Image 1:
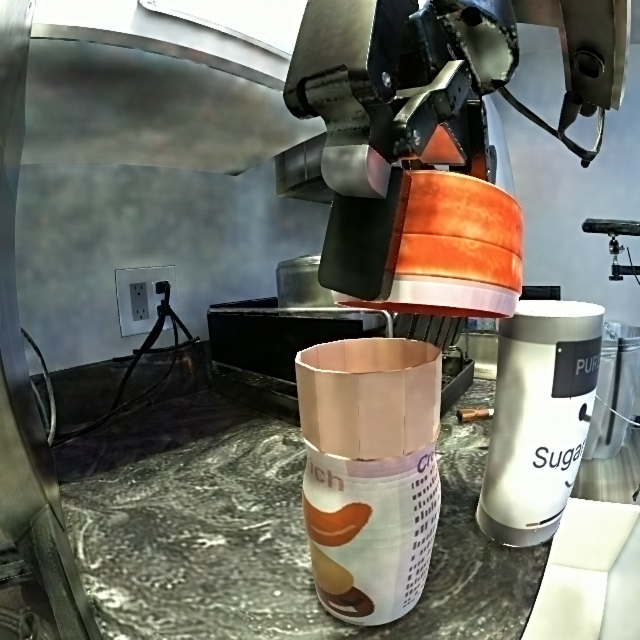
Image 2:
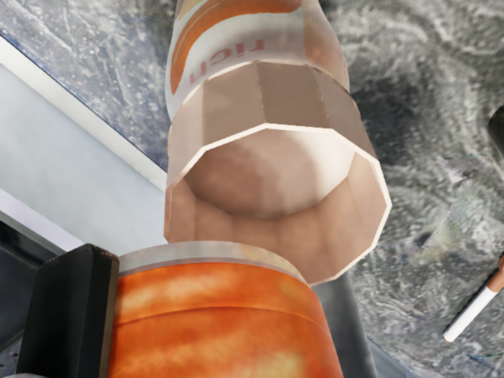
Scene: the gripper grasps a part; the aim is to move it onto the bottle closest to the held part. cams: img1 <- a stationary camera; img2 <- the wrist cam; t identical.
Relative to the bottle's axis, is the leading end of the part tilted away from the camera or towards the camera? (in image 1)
Towards
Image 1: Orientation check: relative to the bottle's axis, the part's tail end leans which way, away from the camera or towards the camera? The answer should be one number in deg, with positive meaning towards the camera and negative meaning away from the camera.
-9
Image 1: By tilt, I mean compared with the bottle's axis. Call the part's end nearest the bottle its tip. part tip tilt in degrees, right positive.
-7
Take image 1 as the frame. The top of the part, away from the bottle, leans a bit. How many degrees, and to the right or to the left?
7° to the right
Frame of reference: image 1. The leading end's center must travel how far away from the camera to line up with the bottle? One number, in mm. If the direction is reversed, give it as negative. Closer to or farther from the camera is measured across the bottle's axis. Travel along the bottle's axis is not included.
19
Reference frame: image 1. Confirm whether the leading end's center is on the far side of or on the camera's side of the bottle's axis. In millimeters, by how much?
19 mm to the camera's side
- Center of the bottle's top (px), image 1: (368, 351)
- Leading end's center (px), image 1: (423, 310)
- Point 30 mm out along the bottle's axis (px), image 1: (365, 283)
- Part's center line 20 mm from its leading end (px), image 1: (426, 256)
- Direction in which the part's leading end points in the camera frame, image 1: [-0.08, 1.00, 0.01]
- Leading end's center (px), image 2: (186, 313)
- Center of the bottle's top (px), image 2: (276, 221)
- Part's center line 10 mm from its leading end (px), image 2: (189, 348)
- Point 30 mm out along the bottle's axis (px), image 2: (289, 306)
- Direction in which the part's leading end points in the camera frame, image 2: [-0.16, -0.74, 0.65]
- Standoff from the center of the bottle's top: 20 mm
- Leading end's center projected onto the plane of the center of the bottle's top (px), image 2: (188, 260)
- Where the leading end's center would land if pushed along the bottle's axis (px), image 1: (423, 362)
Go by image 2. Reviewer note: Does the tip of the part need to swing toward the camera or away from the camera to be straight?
The tip needs to swing 10° away from the camera.
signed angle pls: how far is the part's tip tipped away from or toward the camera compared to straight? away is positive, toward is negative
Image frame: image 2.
-10°
